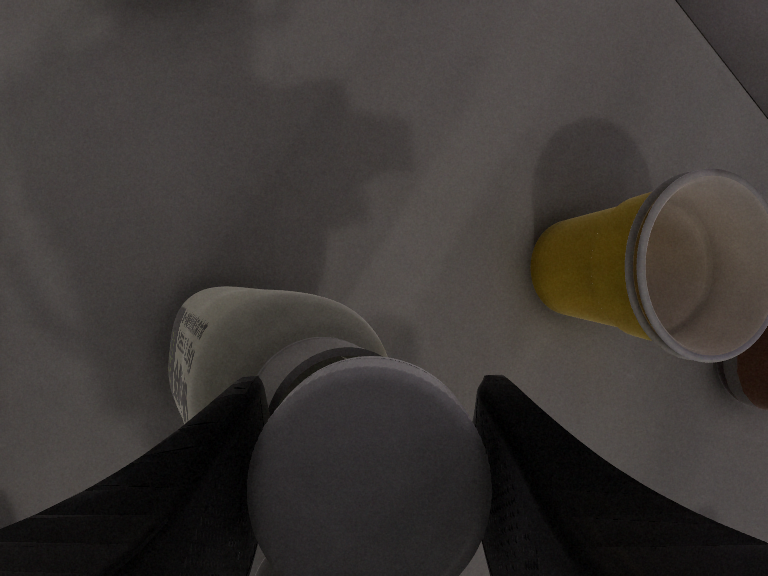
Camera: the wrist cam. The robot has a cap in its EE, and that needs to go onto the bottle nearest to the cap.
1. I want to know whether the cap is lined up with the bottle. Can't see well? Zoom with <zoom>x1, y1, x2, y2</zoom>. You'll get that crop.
<zoom>180, 236, 520, 576</zoom>
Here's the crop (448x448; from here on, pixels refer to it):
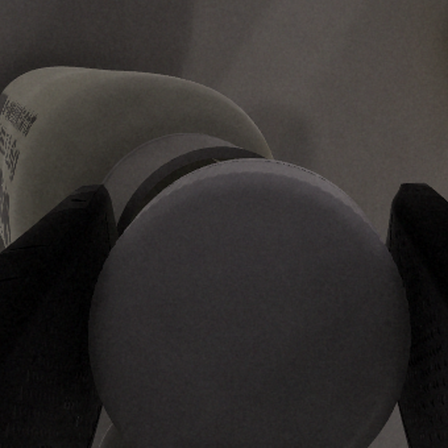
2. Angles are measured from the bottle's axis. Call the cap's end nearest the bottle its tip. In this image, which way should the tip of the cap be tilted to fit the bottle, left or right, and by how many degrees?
Left, 22 degrees
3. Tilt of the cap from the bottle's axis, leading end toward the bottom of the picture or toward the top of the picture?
down
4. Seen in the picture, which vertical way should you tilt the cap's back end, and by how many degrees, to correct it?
Down, 3°
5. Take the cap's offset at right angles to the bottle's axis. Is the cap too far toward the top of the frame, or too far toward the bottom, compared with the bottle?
Too far toward the bottom
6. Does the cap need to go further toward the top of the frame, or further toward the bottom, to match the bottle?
Further toward the top
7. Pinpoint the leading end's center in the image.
(252, 300)
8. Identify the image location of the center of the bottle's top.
(217, 253)
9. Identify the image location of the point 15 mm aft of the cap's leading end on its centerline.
(249, 331)
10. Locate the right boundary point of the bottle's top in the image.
(315, 244)
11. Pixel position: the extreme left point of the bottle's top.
(109, 263)
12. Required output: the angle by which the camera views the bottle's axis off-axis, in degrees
23 degrees
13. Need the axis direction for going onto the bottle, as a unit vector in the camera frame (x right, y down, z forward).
[-0.37, -0.02, 0.93]
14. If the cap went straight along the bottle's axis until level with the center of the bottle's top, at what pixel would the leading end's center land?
(213, 270)
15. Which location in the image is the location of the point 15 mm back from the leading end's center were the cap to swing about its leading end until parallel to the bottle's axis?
(296, 335)
